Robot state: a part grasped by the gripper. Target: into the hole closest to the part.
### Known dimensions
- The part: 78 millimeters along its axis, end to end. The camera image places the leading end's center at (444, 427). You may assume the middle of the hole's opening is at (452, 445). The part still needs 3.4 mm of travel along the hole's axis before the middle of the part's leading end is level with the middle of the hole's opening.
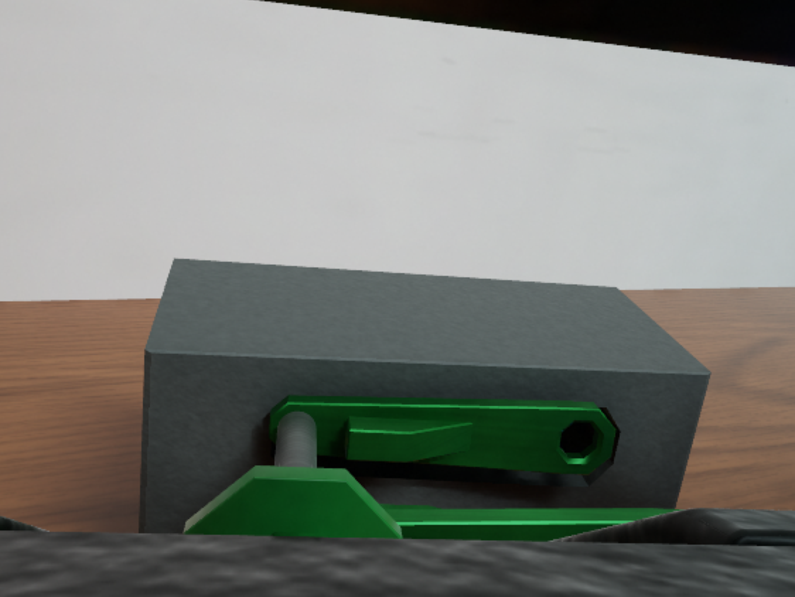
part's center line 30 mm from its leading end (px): (474, 506)
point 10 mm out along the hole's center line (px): (463, 473)
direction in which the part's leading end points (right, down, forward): [-0.15, -0.22, 0.96]
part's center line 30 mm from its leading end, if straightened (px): (482, 523)
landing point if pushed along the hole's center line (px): (441, 418)
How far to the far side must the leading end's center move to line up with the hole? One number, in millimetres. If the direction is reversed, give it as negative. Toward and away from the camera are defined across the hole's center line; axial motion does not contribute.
6.9
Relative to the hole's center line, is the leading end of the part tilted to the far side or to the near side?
far side
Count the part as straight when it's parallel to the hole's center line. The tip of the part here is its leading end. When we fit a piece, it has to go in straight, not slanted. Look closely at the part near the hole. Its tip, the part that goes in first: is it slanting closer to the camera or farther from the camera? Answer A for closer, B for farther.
B
